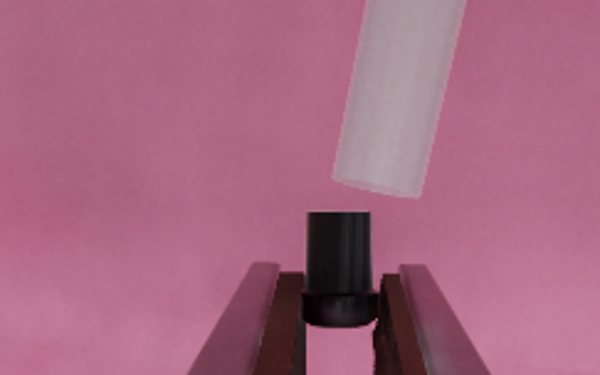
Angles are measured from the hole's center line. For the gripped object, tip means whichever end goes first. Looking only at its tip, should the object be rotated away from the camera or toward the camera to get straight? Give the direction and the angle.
Toward the camera, 8°
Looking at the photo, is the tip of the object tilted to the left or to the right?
To the left.
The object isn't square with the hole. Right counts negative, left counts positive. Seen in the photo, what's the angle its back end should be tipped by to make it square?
12°
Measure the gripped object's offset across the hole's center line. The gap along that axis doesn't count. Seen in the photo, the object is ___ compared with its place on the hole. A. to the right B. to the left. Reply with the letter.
B
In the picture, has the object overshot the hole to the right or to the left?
It has overshot to the left.
